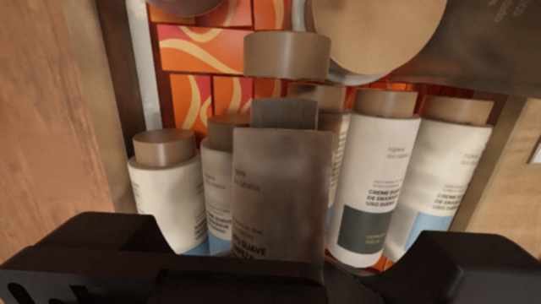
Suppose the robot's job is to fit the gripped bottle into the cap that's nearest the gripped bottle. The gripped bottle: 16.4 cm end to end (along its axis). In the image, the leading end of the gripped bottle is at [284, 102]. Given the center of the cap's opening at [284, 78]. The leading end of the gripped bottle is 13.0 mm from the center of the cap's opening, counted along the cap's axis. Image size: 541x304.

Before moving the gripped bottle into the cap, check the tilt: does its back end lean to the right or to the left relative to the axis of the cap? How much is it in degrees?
1° right
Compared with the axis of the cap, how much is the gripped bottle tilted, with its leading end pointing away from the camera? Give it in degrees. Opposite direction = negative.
12
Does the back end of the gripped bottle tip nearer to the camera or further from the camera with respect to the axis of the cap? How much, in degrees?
12° nearer
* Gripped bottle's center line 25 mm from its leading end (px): [282, 145]
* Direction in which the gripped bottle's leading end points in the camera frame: [0.04, -0.99, -0.12]
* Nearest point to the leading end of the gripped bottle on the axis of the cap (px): [283, 102]
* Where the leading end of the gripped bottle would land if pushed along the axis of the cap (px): [285, 78]
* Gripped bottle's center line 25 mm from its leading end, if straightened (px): [281, 143]
